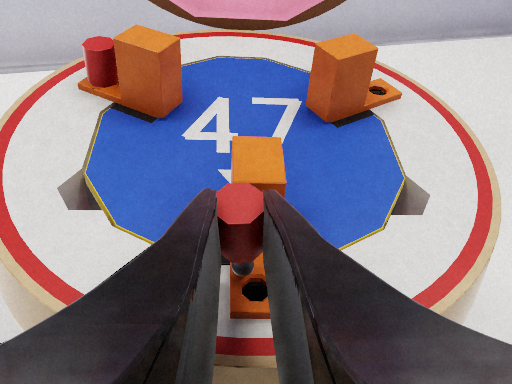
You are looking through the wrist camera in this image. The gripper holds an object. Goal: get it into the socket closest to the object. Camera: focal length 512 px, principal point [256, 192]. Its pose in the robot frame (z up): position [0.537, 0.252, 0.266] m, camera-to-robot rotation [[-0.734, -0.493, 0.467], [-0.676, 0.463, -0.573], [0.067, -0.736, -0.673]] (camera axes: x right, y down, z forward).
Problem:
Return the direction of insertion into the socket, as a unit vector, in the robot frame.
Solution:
[0.00, 0.00, -1.00]
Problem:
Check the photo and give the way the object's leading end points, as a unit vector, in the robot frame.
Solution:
[0.04, -0.16, -0.99]
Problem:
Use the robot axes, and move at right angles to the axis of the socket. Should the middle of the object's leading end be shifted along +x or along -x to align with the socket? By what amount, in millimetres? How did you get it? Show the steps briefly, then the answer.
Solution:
Move right ≈ 3.7 mm, along [-0.78, -0.63, 0.00]
Move to the far side ≈ -3.6 mm, along [0.63, -0.78, 0.00]
x: 3.7 × -0.78 + -3.6 × 0.63 = -5.2 mm
Answer: -x, 5.2 mm
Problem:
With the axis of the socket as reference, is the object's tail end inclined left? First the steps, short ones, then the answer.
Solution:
Leading end at [243, 273]
30 mm back along its center line: [238, 206]
If it were straight, that would be at [249, 192]
The difference has a component of 9.4 px left
At about 4.31 px/mm, that's 9.4 / 4.31 = 2.2 mm
Its tail end leans asin(2.2 / 30) = 4° that way, so its leading end points right
Answer: Yes
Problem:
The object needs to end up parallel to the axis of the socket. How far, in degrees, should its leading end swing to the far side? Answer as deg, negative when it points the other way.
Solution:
-9
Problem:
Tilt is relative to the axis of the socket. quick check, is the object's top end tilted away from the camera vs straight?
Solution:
no
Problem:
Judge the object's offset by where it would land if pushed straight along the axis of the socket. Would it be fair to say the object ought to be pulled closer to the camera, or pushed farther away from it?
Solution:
pulled
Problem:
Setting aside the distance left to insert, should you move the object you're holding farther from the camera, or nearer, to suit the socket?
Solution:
Nearer
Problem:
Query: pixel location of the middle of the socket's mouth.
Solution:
[255, 287]
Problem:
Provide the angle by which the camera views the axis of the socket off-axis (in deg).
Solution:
37°
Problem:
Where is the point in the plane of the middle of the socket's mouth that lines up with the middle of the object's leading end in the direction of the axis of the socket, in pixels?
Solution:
[243, 275]
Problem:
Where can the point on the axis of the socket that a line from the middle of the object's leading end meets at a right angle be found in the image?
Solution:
[256, 285]
